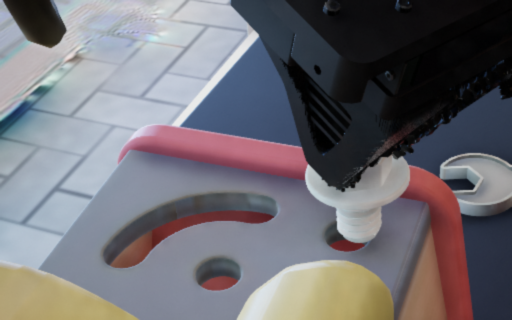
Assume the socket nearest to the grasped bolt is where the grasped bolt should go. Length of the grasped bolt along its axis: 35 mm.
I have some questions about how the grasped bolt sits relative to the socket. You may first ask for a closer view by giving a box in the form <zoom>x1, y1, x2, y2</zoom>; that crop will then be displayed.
<zoom>290, 160, 410, 280</zoom>
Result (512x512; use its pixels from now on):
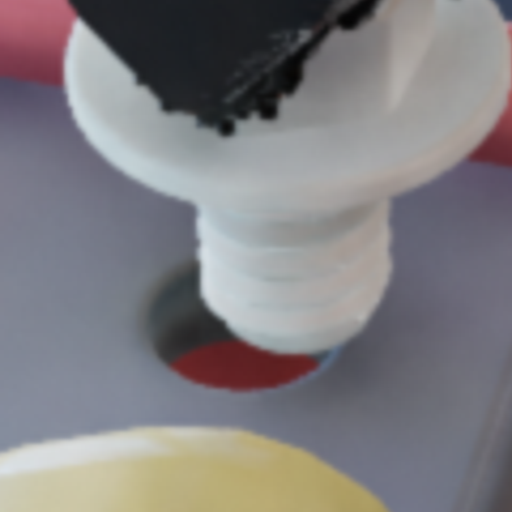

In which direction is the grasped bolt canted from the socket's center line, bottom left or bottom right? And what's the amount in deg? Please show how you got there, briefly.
Bottom at (297, 299)
20 mm back along its center line: (289, 104)
If it were straight, that would be at (292, 106)
The difference has a component of 2.8 px left
At about 12.99 px/mm, that's 2.8 / 12.99 = 0.2 mm
Its top leans asin(0.2 / 20) = 1° that way, so its bottom points right
Answer: right, 1 deg

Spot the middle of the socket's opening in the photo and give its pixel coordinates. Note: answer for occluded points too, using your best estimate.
(243, 322)

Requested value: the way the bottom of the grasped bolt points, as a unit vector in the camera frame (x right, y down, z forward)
[0.09, 0.80, 0.59]

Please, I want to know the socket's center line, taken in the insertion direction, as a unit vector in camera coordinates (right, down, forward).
[0.08, 0.79, 0.60]

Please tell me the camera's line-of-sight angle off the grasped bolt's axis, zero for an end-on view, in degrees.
49 deg

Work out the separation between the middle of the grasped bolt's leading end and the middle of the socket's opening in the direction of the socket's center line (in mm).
3.6 mm

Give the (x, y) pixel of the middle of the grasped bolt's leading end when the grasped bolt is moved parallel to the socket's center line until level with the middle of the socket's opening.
(298, 333)

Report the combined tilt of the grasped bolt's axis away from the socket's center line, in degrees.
1 deg
